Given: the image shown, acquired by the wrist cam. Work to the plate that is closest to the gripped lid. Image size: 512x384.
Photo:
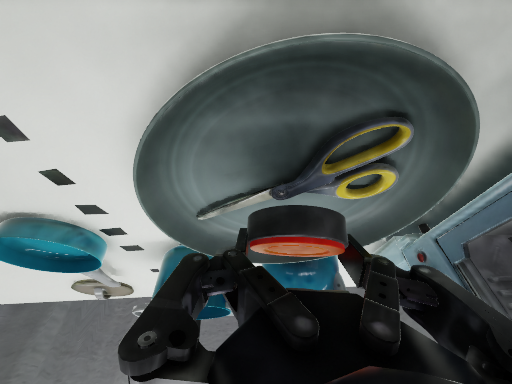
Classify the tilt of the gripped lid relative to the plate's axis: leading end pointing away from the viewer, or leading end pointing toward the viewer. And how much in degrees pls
Toward, 14 degrees
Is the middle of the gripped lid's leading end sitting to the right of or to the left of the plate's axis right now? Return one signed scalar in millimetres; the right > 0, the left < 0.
-1.2
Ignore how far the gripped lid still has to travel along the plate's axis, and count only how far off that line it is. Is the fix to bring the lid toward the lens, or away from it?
Away from the lens, 10.7 mm.
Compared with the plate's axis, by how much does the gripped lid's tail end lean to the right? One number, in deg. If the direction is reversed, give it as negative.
-9
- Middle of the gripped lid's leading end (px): [295, 220]
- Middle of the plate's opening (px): [294, 211]
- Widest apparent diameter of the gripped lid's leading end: 97 px
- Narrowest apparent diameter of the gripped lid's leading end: 27 px
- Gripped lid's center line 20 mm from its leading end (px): [295, 246]
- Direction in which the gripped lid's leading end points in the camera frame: [0.06, -0.92, 0.39]
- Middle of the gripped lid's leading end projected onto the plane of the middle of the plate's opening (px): [291, 204]
